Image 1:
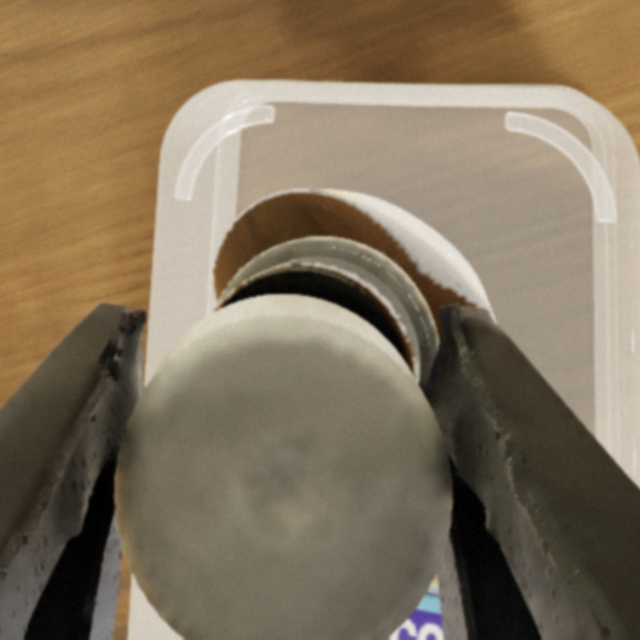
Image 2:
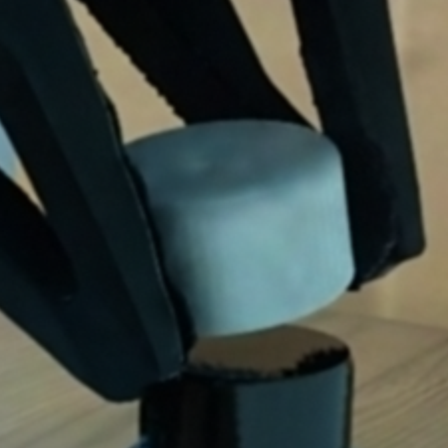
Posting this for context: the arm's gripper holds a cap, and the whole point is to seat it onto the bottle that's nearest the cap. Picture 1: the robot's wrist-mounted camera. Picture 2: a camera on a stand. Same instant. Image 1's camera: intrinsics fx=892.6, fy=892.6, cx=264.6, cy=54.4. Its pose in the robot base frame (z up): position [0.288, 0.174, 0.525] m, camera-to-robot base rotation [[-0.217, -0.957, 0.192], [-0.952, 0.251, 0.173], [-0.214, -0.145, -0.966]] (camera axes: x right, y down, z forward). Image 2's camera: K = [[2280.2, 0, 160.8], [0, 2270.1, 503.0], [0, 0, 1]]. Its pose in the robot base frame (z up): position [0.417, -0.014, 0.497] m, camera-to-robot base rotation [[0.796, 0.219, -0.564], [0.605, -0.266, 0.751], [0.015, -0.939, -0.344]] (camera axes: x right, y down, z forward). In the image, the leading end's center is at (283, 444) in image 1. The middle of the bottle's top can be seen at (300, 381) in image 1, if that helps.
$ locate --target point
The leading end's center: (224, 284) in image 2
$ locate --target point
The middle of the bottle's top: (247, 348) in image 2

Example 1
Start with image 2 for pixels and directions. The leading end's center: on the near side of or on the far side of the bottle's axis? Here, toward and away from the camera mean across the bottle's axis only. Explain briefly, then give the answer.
Image 2: leading end at (224, 284), bottle at (247, 348)
Image 1: leading end at (283, 444), bottle at (300, 381)
Let g be the gap along the axis, d the offset away from image 2's camera, and s the offset to the right in image 2
s ≈ -2.9 mm
In image 2 it looks 7.3 mm out along the axis: 0.96 g + 0.28 d = 7.3
In image 1 it looks 5.8 mm out along the axis: 0.26 g + 0.96 d - 0.02 s = 5.8
Solving: g = 6.4 mm, d = 4.3 mm
=> Far side
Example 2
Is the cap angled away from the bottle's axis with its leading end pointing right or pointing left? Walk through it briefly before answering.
Leading end at (224, 284)
10 mm back along its center line: (214, 204)
If it were straight, that would be at (226, 201)
The difference has a component of 11.9 px left
At about 8.68 px/mm, that's 11.9 / 8.68 = 1.4 mm
Its rear end leans asin(1.4 / 10) = 8° that way, so its leading end points right
=> Right
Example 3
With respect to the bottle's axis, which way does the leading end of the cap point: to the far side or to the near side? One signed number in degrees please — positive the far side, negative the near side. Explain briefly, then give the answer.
If it were straight, the cap would be seen about 75° from end-on
It's seen about 68° from end-on
Its rear end leans 75 - 68 = 7° to the near side, so its leading end points to the far side
=> 7
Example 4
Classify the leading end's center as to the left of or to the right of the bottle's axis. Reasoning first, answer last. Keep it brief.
Leading end at (224, 284), bottle at (247, 348)
Gap along the axis ≈ 6.4 mm
Pushed straight on, it lands at (222, 337)
Its miss has a component of 25.0 px left
Scale that way ≈ 8.55 px/mm
Offset = 25.0 / 8.55 = 2.9 mm
=> Left
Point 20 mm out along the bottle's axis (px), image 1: (261, 427)
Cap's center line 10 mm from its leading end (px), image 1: (283, 475)
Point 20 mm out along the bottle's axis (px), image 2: (252, 178)
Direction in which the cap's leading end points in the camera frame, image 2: [0.13, 0.88, 0.45]
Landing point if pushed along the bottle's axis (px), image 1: (295, 428)
